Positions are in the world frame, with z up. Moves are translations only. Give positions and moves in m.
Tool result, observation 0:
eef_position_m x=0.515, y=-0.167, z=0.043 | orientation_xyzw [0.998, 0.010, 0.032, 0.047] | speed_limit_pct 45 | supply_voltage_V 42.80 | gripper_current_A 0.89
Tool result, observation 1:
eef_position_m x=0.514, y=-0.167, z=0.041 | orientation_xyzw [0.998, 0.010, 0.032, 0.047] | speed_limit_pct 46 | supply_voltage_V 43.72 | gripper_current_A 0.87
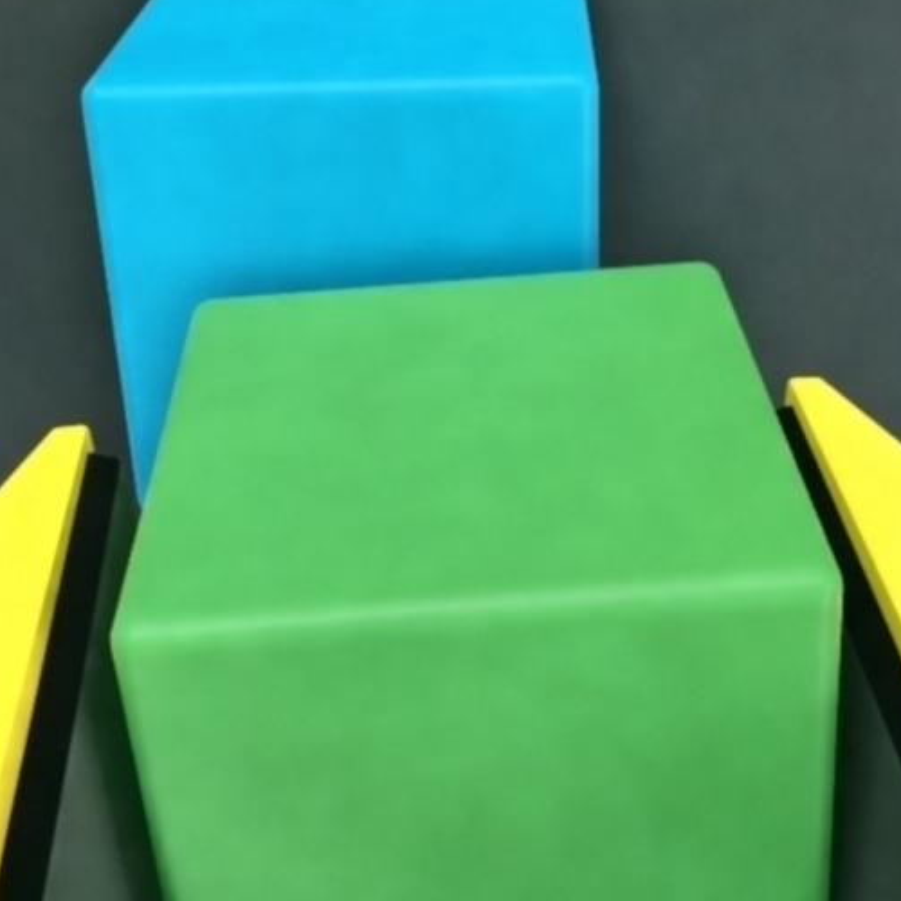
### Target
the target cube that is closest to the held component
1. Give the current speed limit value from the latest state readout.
46%

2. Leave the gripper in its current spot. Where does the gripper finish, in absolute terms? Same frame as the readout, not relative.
x=0.514, y=-0.167, z=0.041
